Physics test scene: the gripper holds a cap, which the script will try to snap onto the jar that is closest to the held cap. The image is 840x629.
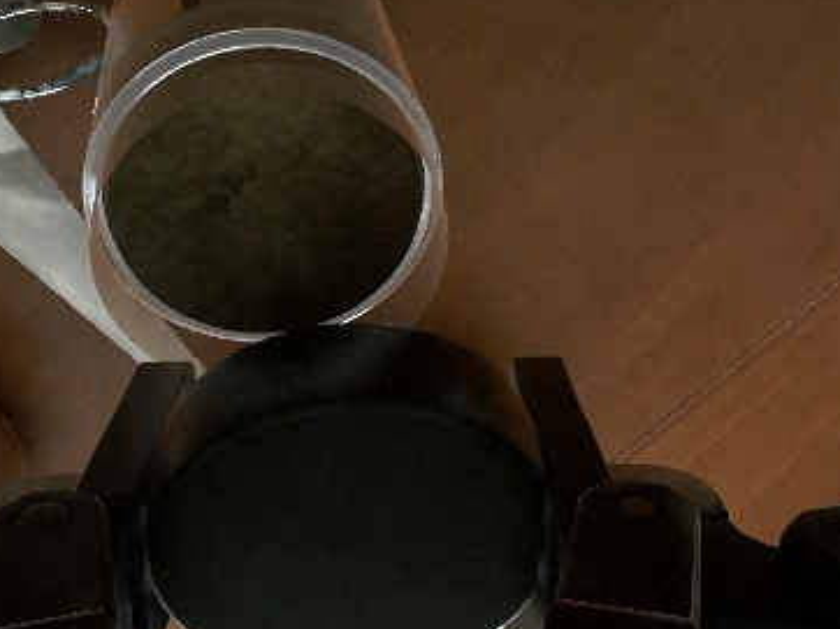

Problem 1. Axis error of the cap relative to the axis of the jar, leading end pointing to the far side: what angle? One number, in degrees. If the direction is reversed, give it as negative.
1
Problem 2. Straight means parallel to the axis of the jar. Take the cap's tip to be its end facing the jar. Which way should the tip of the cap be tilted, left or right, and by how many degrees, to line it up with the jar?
Left, 5 degrees
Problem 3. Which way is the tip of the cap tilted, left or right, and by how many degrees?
Right, 5 degrees
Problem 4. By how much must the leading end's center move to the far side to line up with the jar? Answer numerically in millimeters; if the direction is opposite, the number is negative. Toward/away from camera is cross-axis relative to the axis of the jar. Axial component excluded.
-24.8
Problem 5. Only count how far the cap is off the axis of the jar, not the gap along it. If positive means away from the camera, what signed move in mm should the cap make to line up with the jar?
-24.8 mm
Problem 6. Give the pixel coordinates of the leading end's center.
(348, 474)
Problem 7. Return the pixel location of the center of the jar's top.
(268, 209)
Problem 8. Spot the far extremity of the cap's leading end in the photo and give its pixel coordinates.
(363, 598)
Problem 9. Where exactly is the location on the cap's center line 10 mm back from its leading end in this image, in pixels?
(351, 539)
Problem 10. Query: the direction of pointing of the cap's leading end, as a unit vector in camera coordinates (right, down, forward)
[-0.07, -0.57, 0.82]
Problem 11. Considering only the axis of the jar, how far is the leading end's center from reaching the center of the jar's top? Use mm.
20.8 mm
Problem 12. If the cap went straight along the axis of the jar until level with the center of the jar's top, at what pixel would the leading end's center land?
(330, 362)
